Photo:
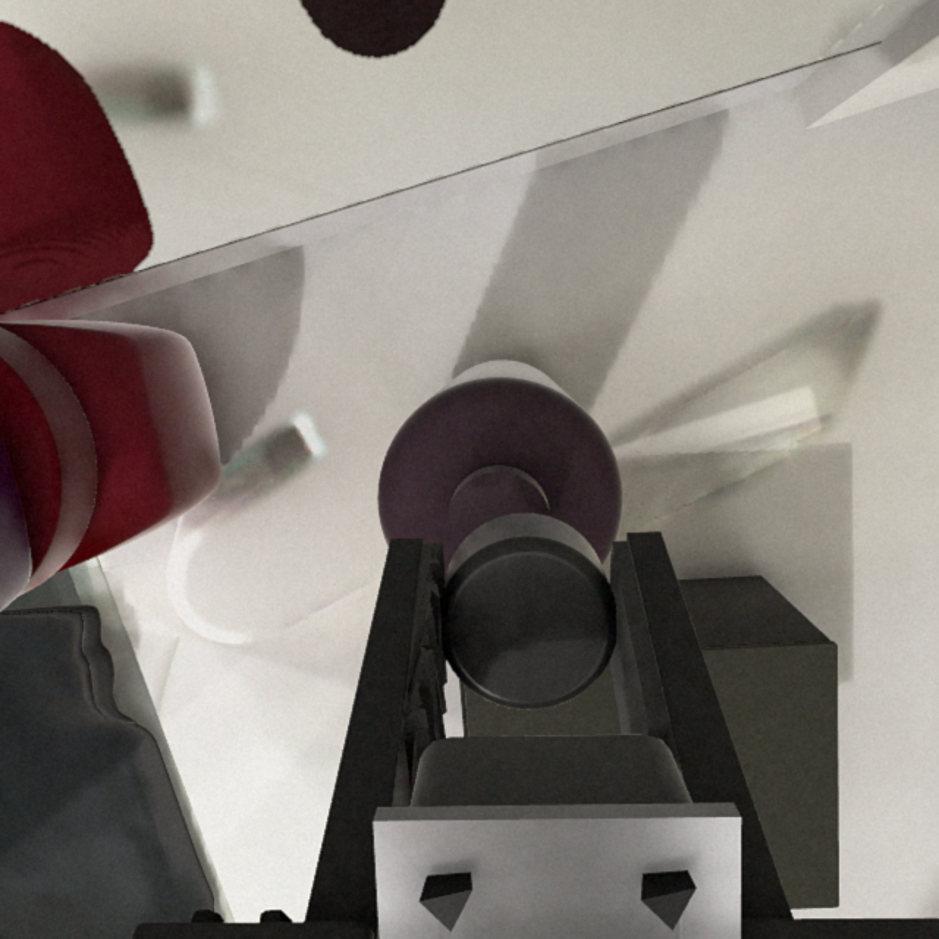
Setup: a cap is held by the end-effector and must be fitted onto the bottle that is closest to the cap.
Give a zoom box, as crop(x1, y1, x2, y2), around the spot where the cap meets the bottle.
crop(350, 380, 650, 680)
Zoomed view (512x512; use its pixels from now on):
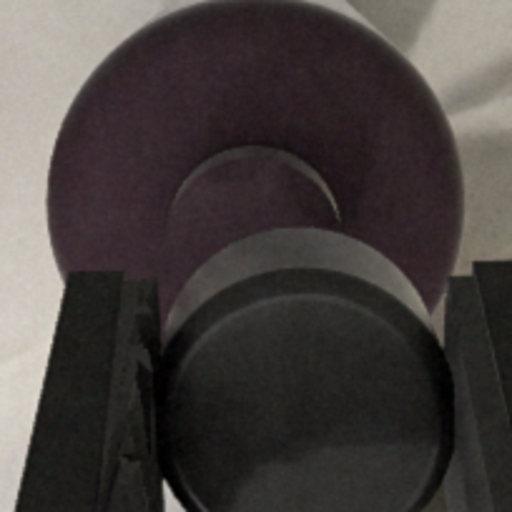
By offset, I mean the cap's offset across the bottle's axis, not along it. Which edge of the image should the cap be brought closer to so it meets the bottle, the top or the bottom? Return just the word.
top
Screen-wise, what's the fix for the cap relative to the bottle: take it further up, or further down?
Take it further up on the screen.
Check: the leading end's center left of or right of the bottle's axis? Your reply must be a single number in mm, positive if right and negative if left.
6
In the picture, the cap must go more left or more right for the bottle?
More left
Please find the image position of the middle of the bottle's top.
(253, 246)
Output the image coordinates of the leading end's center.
(298, 360)
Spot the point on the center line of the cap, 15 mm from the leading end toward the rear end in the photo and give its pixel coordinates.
(301, 400)
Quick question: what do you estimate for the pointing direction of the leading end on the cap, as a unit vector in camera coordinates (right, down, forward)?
[0.04, -0.16, 0.99]
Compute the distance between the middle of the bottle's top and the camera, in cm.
21.1 cm
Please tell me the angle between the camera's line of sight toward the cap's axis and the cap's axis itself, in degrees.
17°
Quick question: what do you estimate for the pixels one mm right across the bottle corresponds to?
6.9
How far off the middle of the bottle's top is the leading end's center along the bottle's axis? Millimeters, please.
Can't tell exactly from nearly end-on: roughly 20 to 42 mm. A look from the side would help.
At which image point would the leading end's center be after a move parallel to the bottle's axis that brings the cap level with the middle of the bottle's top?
(293, 296)
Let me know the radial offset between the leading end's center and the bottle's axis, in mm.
9 mm
